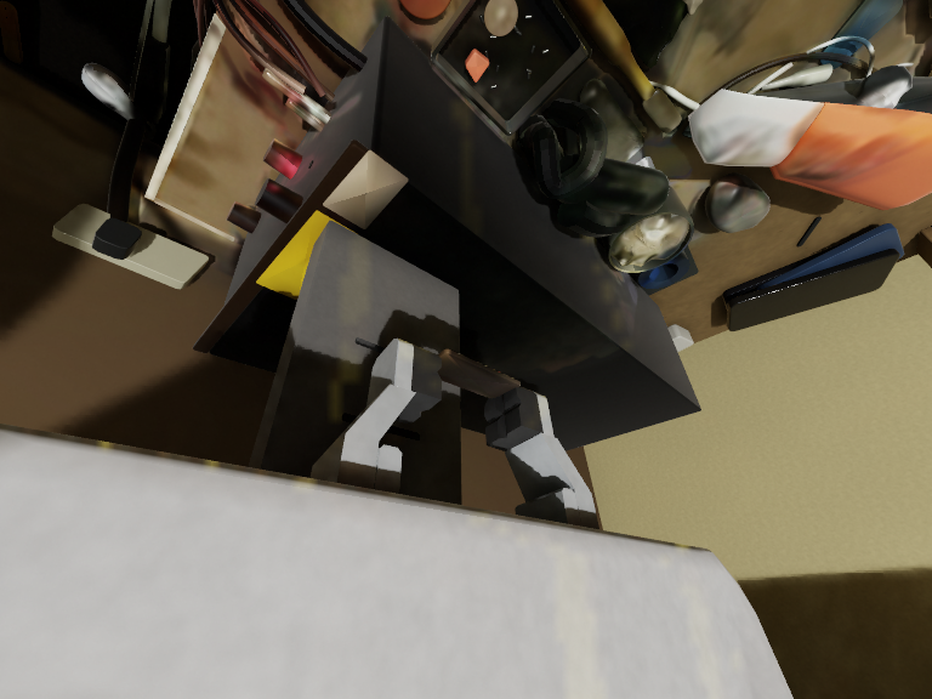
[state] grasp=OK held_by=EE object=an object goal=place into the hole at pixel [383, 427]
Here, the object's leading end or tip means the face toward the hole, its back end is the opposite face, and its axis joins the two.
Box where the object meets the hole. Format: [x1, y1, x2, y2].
[280, 320, 500, 540]
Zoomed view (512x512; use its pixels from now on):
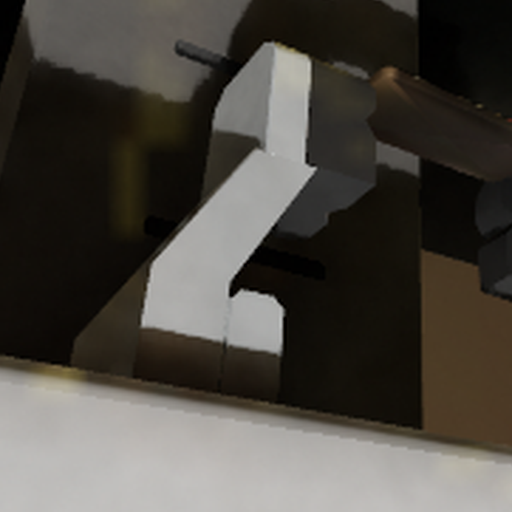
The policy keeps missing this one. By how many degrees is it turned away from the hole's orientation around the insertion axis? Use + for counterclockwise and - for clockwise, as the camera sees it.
-2°
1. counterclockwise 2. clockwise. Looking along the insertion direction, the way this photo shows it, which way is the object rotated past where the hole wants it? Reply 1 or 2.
2
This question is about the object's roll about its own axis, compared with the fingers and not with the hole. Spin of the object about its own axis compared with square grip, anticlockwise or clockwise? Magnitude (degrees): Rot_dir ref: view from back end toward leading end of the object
Clockwise, 1°
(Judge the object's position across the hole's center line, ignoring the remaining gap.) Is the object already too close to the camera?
No
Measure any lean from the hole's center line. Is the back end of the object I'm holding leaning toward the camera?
Yes.
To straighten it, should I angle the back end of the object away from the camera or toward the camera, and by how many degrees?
Away from the camera, 5 degrees
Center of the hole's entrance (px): (240, 249)
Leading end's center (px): (410, 149)
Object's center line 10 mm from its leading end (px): (452, 125)
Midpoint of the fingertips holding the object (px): (429, 126)
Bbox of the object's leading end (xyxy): [320, 108, 489, 186]
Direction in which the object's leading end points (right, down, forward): [-0.60, 0.39, 0.69]
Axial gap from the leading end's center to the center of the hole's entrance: 3.04 cm
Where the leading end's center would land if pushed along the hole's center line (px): (297, 220)
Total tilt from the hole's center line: 5°
